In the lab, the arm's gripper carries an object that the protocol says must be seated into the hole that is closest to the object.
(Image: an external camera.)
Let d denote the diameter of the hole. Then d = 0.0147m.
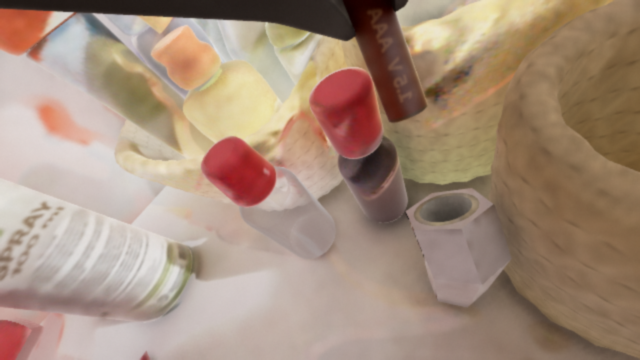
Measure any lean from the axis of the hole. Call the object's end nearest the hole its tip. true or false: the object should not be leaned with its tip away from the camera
true
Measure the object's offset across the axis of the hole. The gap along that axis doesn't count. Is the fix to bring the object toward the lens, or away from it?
Away from the lens, 3 mm.
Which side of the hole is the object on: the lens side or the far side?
the lens side
